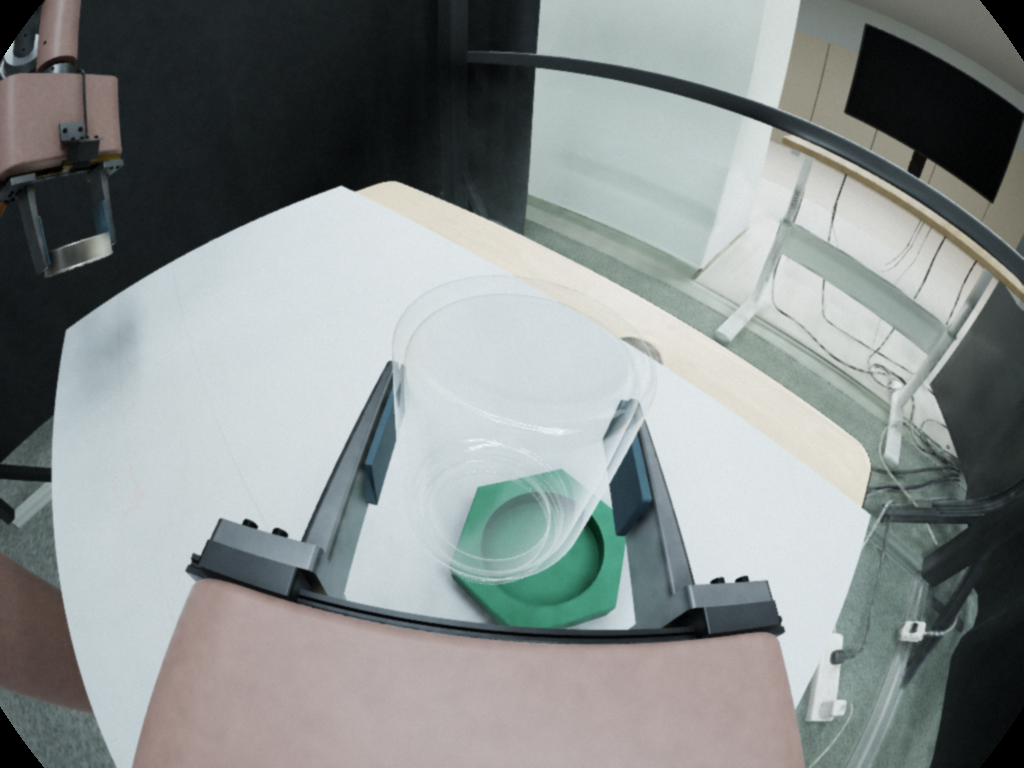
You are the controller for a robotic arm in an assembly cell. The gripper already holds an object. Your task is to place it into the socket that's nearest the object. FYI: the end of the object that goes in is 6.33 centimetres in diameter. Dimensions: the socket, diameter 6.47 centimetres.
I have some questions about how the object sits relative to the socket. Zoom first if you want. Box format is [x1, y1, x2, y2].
[240, 200, 670, 630]
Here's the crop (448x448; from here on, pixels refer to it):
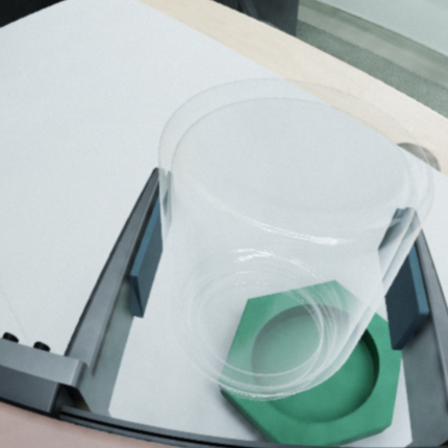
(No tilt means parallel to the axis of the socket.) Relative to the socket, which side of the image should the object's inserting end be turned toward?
Right
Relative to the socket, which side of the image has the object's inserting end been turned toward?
Left
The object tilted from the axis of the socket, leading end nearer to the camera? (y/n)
Yes
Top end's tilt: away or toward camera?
away
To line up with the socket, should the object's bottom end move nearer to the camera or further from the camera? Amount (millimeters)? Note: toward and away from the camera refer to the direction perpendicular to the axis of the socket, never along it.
Further, 5 mm
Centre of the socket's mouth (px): (316, 360)
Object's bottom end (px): (258, 336)
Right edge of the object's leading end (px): (327, 349)
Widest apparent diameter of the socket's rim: 129 px
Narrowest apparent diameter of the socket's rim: 117 px
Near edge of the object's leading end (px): (247, 400)
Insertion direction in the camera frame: [-0.04, 0.68, 0.73]
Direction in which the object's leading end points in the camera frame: [-0.16, 0.75, 0.64]
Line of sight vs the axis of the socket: 21 deg
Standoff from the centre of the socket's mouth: 31 mm
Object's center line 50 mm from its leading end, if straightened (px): (257, 277)
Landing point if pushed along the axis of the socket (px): (259, 361)
